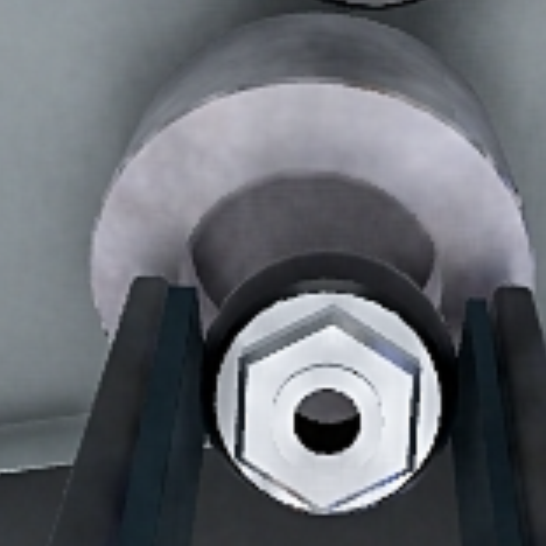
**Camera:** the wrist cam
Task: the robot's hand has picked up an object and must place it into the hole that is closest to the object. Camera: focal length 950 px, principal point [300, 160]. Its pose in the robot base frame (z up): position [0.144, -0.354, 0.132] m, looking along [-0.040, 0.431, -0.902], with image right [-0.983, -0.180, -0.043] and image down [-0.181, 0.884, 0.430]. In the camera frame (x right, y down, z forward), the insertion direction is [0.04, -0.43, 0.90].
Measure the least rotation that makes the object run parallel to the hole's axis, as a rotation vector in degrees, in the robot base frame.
[-20, -3, 0]
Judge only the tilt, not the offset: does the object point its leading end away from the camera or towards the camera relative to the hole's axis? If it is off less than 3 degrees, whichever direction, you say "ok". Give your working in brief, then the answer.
Leading end at [328, 374]
10 mm back along its center line: [327, 404]
If it were straight, that would be at [326, 434]
The difference has a component of 25.6 px towards the camera
At about 7.38 px/mm, that's 25.6 / 7.38 = 3.5 mm
Its rear end leans asin(3.5 / 10) = 20° that way, so its leading end points away from the camera
So: Away
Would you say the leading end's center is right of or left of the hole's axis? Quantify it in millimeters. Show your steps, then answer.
Leading end at [328, 374], hole at [310, 287]
Gap along the axis ≈ 8.7 mm
Pushed straight in, it lands at [329, 330]
Its miss has a component of 21.1 px right
Scale that way ≈ 8.12 px/mm
Offset = 21.1 / 8.12 = 2.6 mm
So: Right, 2.6 mm
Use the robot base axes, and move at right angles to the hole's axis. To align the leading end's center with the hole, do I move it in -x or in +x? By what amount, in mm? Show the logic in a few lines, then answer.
Move right ≈ -2.6 mm, along [-0.99, -0.15, 0.00]
Move away from the camera ≈ -6.1 mm, along [-0.15, 0.99, 0.00]
x: -2.6 × -0.99 + -6.1 × -0.15 = 3.5 mm
So: +x, 3.5 mm
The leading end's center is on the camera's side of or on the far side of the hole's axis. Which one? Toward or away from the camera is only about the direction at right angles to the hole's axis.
Far side
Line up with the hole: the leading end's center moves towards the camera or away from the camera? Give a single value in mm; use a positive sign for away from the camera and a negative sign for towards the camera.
-6.1
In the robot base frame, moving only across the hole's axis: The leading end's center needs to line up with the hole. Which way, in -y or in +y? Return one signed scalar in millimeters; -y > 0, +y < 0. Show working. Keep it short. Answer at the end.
Move right ≈ -2.6 mm, along [-0.99, -0.15, 0.00]
Move away from the camera ≈ -6.1 mm, along [-0.15, 0.99, 0.00]
y: -2.6 × -0.15 + -6.1 × 0.99 = -5.6 mm
So: 5.6
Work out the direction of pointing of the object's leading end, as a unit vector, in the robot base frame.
[-0.06, 0.34, -0.94]
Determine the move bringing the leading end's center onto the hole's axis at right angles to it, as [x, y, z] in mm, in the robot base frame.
[3.5, -5.7, 0.0]
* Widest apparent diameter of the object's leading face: 256 px
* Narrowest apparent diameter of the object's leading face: 246 px
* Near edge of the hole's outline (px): [314, 169]
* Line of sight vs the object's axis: 18 degrees
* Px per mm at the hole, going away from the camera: 6.9
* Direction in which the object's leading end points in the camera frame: [0.04, -0.09, 1.00]
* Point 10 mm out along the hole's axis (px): [307, 337]
